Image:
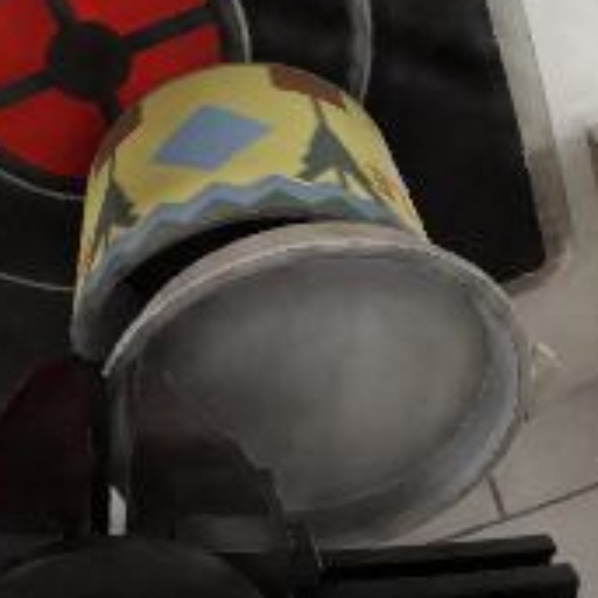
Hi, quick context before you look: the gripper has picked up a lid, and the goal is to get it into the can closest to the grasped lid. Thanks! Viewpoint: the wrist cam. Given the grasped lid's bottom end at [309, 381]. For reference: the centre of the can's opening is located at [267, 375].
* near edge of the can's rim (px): [238, 222]
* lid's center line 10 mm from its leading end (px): [319, 428]
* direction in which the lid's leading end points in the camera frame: [0.01, -0.50, 0.87]
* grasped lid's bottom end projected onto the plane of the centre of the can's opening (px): [304, 355]
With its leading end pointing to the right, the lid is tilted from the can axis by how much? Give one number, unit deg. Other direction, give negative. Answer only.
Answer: -1
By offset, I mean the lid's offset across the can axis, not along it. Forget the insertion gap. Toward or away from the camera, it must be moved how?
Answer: Away from the camera
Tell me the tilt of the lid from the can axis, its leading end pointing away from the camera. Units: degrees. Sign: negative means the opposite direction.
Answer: 0
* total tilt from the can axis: 1 degree
